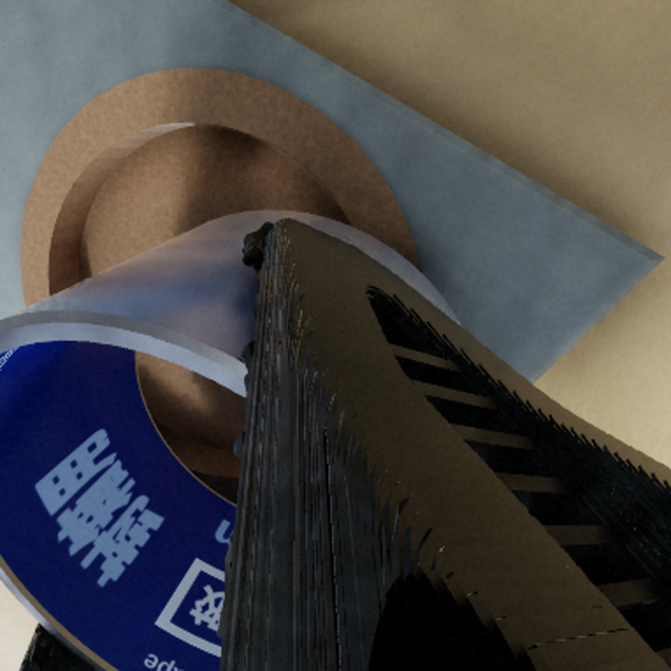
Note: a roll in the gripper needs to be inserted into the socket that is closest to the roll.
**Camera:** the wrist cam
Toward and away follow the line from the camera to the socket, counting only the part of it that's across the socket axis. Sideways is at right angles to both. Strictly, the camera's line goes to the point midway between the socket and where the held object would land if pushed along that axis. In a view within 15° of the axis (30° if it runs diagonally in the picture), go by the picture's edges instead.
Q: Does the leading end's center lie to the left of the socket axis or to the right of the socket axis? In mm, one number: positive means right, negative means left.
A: 25.8
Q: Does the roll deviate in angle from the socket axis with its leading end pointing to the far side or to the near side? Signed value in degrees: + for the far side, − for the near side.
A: -5
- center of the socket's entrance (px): [195, 328]
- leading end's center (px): [278, 402]
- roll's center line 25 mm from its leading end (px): [233, 467]
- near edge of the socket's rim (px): [318, 181]
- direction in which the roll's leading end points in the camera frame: [0.40, -0.50, 0.76]
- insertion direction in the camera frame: [0.37, -0.45, 0.81]
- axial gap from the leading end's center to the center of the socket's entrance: 4.5 mm
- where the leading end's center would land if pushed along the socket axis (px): [283, 394]
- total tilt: 5 deg
